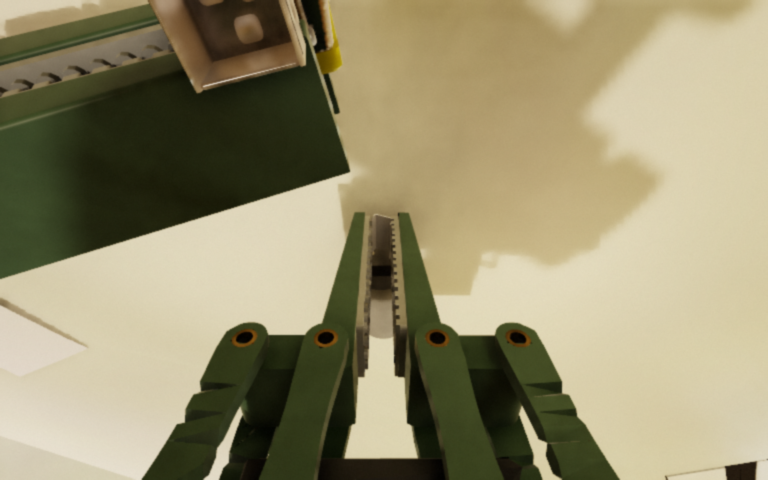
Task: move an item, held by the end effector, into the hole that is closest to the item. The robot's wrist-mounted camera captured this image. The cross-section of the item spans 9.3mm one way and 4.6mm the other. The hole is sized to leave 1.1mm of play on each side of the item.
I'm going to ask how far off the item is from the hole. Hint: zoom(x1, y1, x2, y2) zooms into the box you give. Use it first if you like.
zoom(330, 200, 430, 300)
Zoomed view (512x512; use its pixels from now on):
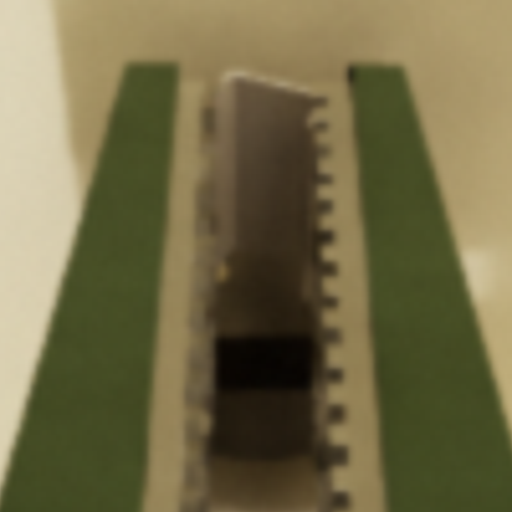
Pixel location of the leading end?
[268, 271]
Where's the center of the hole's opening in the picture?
[264, 362]
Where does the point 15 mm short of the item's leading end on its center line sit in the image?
[268, 140]
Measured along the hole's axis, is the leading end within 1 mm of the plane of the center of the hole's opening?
no
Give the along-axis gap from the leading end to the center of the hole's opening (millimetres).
3.3 mm
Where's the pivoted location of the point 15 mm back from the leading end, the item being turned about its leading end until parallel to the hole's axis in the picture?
[262, 142]
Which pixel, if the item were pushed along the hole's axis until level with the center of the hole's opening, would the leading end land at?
[269, 298]
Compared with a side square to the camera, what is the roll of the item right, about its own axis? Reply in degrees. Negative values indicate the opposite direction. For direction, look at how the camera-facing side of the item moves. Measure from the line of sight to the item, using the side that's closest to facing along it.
-23
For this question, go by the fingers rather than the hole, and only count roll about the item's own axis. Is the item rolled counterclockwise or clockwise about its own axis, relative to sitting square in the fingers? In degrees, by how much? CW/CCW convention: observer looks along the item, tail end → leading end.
clockwise, 23 degrees
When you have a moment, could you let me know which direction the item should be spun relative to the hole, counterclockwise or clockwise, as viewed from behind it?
Counterclockwise
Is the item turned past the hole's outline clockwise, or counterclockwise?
clockwise
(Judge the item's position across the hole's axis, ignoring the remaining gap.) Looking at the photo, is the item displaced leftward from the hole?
No
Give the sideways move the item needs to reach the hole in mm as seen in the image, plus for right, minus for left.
-0.7 mm
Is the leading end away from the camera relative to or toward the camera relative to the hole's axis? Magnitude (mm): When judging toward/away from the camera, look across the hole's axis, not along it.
away, 8.2 mm
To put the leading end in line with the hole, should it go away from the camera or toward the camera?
toward
